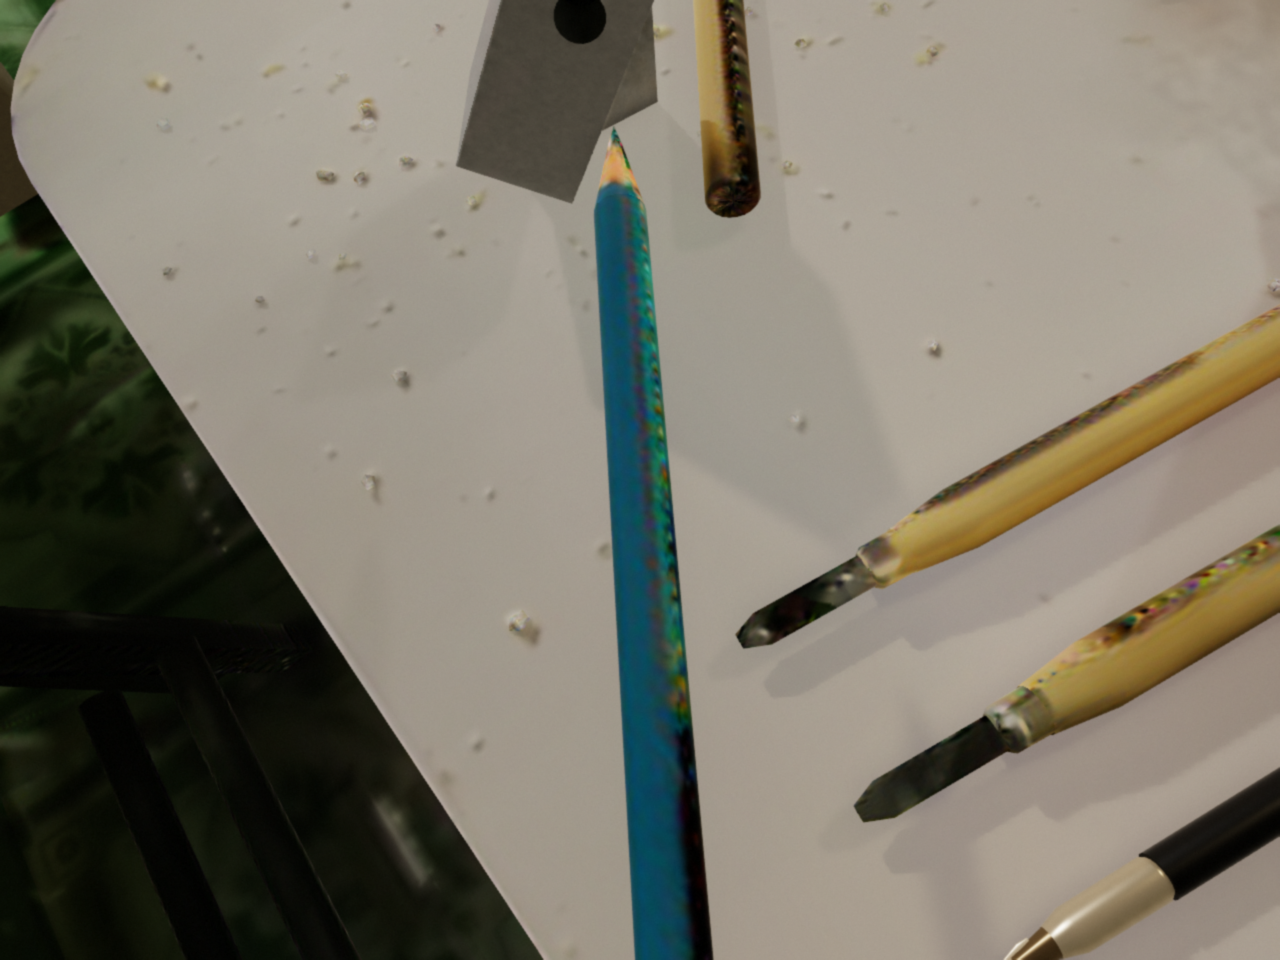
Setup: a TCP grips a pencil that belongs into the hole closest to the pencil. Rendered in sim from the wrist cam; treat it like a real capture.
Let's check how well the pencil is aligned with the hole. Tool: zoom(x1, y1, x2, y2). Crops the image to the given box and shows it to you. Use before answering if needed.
zoom(370, 0, 770, 400)
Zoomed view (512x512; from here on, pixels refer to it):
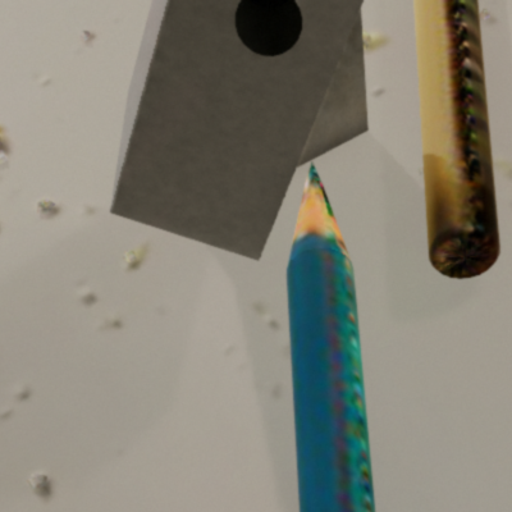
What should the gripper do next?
Tilt the pencil's rear end 12° toward the camera, pivoting on its leading end. Move the pencil 5 mm left and 2 mm toward the camera. Then guide it straight in.
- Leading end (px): (312, 162)
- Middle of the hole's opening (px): (268, 22)
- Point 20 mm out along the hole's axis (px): (268, 97)
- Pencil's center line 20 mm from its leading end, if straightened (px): (316, 262)
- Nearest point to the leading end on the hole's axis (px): (269, 145)
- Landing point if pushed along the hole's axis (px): (306, 38)
